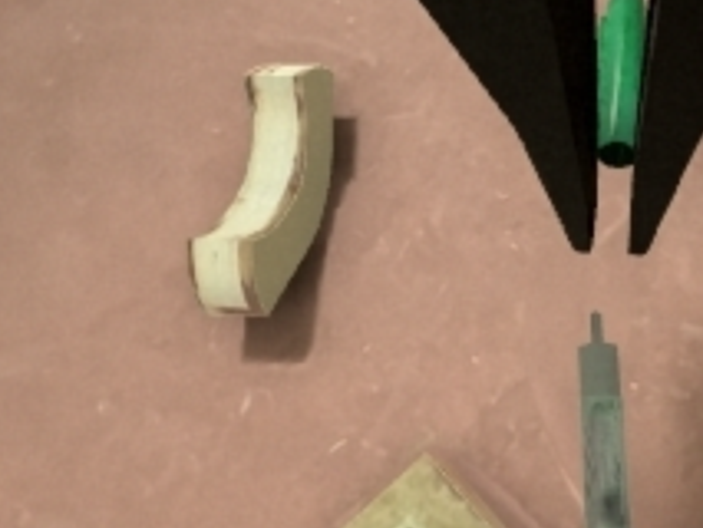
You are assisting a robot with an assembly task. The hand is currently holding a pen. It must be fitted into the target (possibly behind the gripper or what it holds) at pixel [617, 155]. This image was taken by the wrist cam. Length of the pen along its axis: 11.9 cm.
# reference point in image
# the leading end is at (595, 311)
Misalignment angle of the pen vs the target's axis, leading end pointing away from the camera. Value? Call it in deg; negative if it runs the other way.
-0.4
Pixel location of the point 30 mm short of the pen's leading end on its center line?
(604, 479)
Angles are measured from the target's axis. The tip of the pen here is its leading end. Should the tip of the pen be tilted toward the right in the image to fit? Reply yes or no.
yes
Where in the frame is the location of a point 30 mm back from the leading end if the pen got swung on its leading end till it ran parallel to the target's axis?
(583, 479)
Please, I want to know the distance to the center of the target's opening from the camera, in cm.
11.8 cm
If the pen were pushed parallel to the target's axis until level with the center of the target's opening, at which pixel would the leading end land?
(606, 159)
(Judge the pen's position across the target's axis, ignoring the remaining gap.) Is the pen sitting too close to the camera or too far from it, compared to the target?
Too far
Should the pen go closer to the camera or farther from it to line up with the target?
Closer
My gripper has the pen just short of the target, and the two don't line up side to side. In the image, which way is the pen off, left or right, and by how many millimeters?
Left, 2.0 mm
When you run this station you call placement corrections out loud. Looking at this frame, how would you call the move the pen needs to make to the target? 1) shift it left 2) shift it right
2
